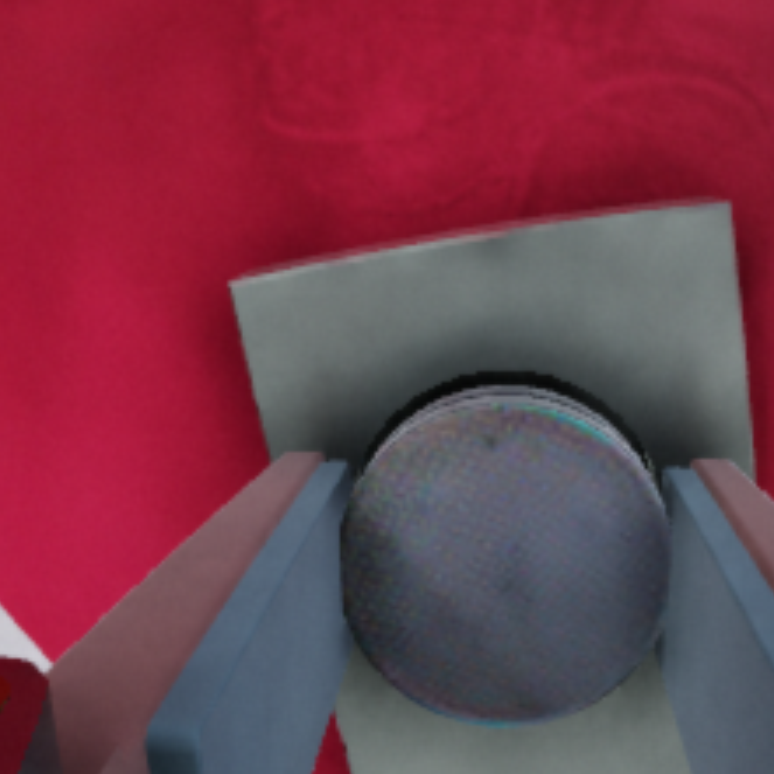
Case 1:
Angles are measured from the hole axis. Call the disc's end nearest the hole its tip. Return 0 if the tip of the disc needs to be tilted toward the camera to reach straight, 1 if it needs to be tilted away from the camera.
0

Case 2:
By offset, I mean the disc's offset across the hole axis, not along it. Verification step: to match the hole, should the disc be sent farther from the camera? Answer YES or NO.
NO

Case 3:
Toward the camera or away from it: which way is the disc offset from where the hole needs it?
Away
